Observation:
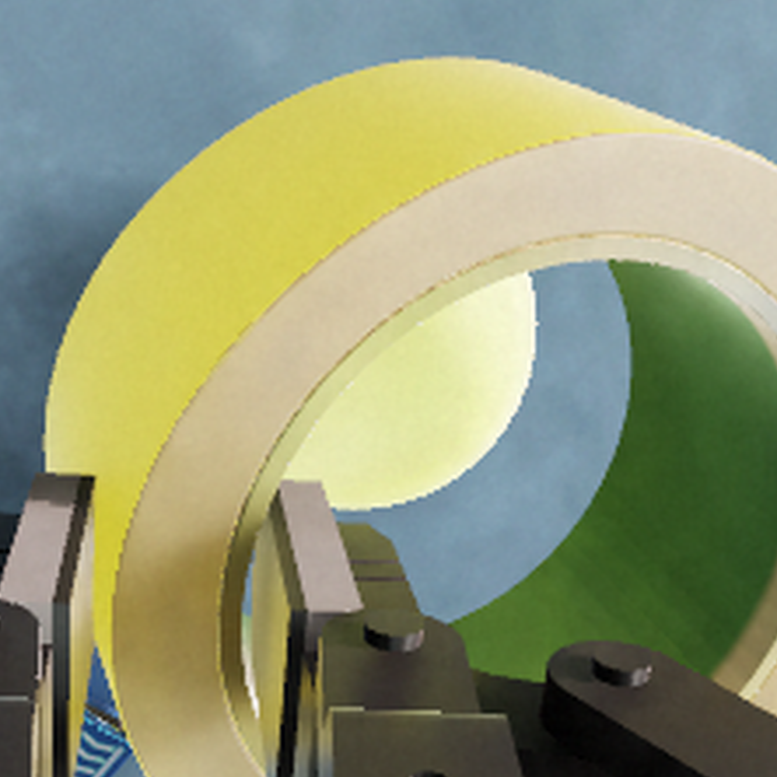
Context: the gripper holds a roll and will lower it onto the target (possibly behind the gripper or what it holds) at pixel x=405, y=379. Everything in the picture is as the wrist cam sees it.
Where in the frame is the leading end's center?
[404, 413]
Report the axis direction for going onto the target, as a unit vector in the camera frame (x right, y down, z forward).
[-0.08, -0.30, 0.95]
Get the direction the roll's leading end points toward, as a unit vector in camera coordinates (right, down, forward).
[-0.17, -0.36, 0.92]
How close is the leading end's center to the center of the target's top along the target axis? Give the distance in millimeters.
17 mm
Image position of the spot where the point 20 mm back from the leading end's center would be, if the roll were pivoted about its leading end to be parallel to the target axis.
[448, 461]
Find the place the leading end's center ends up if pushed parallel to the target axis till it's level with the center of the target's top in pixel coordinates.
[373, 378]
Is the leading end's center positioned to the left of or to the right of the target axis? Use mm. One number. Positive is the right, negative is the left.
-5
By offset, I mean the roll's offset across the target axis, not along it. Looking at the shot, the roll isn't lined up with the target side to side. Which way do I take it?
Right
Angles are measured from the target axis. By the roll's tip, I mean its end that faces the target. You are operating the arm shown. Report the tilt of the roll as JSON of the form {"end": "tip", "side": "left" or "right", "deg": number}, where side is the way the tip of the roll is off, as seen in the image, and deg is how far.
{"end": "tip", "side": "left", "deg": 5.2}
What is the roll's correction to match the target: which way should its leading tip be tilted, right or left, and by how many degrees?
Right, 5.2 degrees
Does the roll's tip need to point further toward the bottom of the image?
Yes
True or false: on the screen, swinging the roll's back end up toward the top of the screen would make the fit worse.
False
